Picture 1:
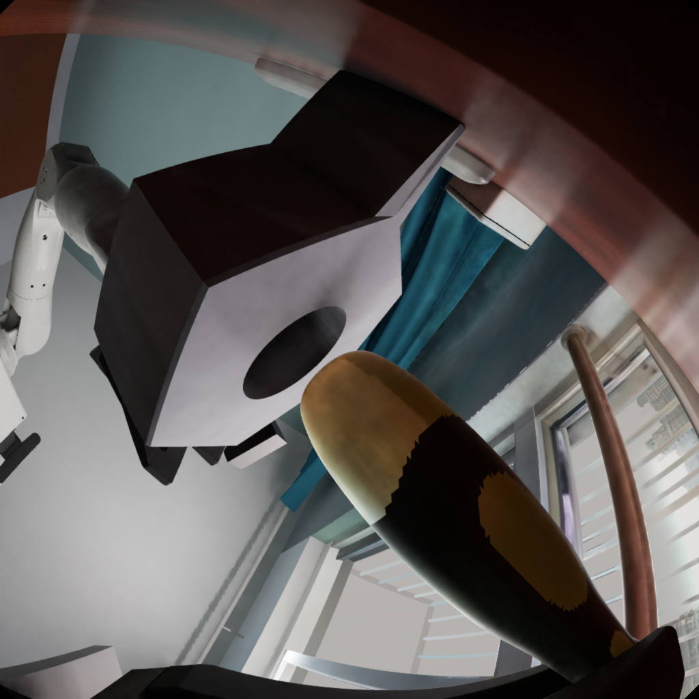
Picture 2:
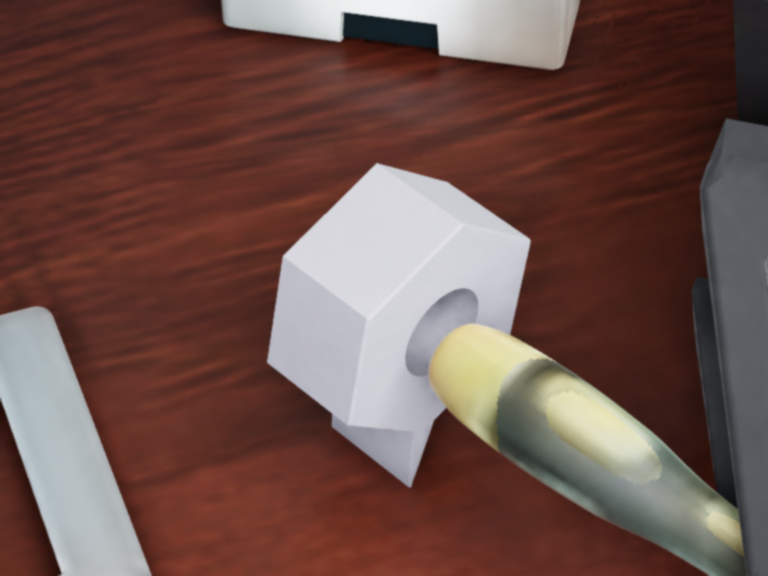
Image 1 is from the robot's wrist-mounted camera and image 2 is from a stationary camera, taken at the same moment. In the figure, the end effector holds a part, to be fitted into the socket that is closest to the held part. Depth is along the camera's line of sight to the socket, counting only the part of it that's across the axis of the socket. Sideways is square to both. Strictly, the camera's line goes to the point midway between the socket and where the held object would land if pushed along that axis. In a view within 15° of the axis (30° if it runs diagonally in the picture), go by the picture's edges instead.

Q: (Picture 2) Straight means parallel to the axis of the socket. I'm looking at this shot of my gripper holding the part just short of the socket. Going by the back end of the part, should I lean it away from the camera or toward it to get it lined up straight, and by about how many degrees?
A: Toward the camera, 6°

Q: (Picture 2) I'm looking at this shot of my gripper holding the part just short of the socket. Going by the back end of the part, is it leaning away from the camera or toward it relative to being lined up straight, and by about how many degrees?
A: Away from the camera, 6°

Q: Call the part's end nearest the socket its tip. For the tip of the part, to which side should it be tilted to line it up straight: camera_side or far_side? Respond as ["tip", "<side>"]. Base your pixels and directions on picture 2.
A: ["tip", "far_side"]

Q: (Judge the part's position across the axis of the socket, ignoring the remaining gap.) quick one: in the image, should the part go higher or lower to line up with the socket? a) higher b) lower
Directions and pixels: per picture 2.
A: a

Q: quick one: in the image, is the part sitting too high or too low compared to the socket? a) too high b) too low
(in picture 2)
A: b

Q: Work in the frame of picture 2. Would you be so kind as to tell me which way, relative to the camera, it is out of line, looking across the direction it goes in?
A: Toward the camera
